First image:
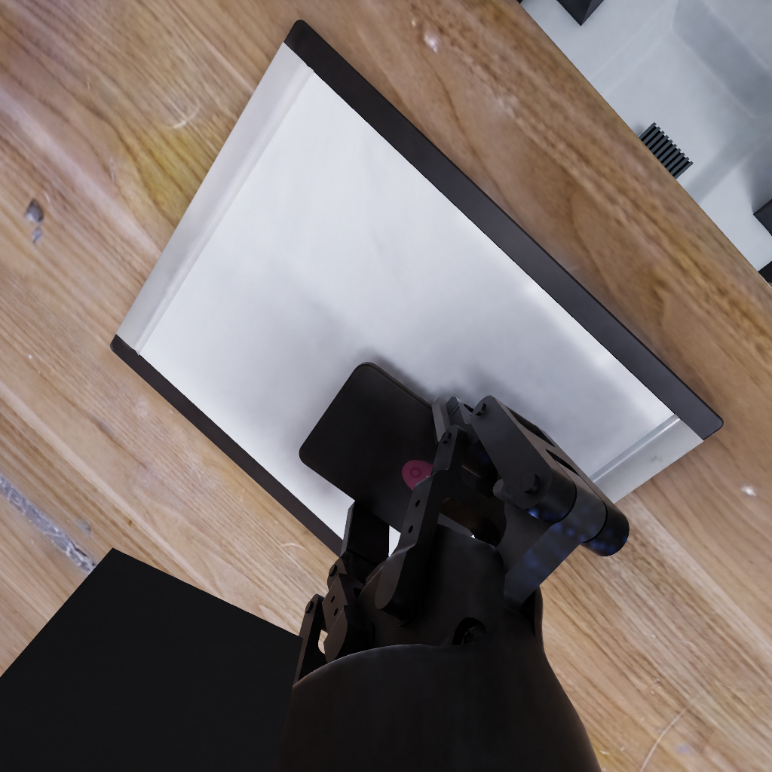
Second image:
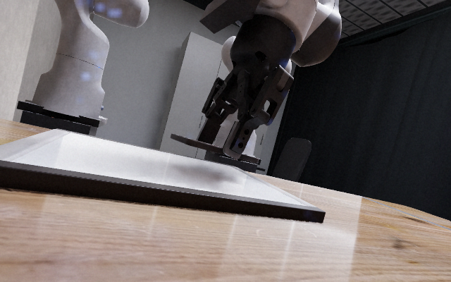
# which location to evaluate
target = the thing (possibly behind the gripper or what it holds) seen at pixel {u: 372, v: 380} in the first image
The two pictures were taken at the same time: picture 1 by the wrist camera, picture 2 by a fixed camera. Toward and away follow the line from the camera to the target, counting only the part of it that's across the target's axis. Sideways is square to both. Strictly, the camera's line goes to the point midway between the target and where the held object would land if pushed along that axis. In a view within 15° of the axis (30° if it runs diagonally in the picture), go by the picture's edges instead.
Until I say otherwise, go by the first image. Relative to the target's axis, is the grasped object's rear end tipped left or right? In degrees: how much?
Right, 2°
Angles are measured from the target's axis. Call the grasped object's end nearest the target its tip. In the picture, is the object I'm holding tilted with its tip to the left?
Yes
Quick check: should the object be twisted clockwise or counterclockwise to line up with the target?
clockwise
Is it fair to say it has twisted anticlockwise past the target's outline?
Yes
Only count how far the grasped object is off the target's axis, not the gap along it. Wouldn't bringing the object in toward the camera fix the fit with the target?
Yes
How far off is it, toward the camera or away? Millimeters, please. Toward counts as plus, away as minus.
-17.9 mm
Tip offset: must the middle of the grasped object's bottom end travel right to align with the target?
No
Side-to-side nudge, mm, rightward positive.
-38.8 mm
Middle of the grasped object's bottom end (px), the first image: (406, 462)
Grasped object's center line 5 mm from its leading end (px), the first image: (405, 466)
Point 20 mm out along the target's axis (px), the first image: (362, 390)
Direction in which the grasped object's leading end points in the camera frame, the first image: [0.18, -0.28, 0.94]
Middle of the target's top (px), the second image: (173, 164)
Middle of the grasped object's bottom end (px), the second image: (213, 150)
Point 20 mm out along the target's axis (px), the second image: (177, 148)
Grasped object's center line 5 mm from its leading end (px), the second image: (214, 147)
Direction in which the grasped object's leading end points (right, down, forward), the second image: [-0.28, 0.96, -0.02]
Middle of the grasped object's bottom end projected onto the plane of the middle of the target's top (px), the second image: (208, 172)
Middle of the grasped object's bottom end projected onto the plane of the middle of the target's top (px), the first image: (415, 440)
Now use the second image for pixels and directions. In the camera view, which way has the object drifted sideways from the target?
To the right
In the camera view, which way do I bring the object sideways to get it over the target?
To the left
